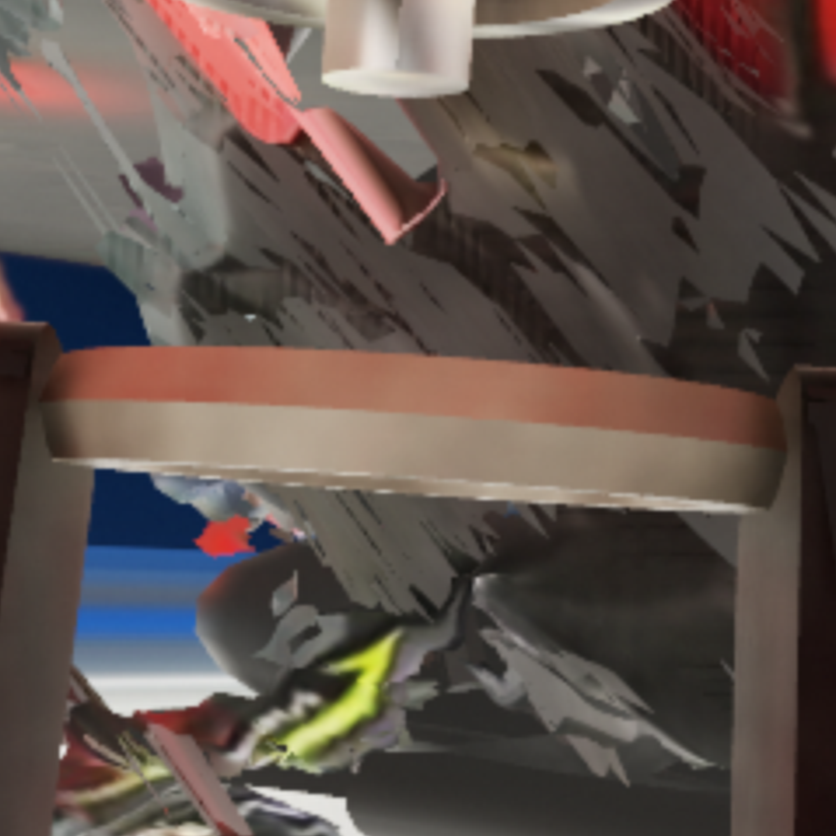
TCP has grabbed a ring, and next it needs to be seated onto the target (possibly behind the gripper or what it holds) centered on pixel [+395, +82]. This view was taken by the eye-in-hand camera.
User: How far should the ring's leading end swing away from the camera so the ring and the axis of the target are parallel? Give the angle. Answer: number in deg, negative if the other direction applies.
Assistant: -1
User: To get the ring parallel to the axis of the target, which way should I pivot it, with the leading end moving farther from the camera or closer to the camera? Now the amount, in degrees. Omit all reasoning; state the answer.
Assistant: Closer, 1°
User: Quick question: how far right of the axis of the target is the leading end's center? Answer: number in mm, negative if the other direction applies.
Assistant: 2.0
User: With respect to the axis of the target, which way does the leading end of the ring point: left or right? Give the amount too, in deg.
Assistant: 0°
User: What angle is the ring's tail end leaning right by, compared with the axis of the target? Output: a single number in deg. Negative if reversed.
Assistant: 0
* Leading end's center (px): [412, 383]
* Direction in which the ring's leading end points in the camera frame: [0.07, -1.00, 0.06]
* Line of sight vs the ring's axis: 86°
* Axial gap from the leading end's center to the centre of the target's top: 16.4 mm
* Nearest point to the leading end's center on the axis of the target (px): [375, 382]
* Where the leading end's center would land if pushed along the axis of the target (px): [432, 83]
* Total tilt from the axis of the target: 1°
